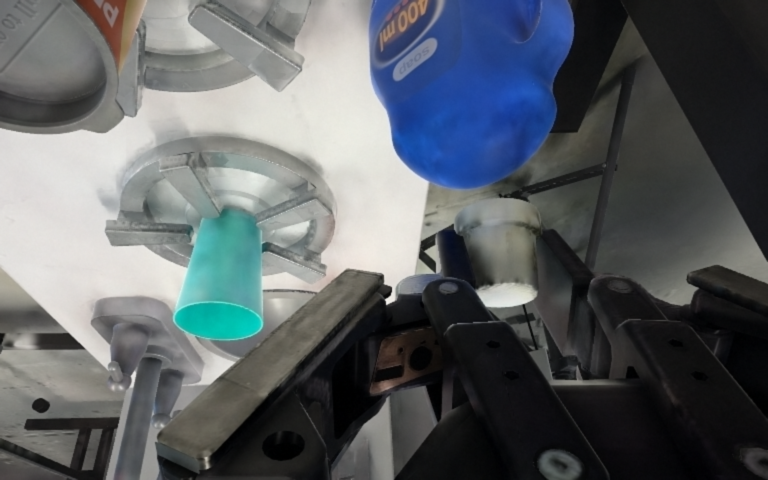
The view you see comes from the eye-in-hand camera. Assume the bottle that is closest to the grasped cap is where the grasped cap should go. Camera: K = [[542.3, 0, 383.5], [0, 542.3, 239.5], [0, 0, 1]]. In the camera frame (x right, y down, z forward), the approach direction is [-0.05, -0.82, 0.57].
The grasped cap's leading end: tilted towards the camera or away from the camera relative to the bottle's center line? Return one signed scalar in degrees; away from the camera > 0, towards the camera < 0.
-6.4

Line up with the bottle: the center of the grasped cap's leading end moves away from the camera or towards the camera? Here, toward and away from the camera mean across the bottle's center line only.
towards

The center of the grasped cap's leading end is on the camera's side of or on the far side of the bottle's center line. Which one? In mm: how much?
far side, 5 mm

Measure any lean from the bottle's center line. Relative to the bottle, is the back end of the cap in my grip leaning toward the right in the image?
No

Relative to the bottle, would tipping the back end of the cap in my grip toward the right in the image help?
Yes

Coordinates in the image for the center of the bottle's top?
[487, 169]

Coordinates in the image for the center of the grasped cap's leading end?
[496, 219]

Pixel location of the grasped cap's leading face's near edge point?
[491, 197]

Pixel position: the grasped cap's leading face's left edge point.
[454, 224]

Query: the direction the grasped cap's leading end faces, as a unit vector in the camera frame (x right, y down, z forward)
[0.01, -0.89, 0.45]

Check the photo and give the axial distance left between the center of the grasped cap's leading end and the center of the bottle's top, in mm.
16 mm

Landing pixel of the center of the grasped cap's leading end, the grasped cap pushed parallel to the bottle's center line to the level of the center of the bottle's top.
[487, 179]

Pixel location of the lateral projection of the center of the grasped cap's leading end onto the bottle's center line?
[495, 209]
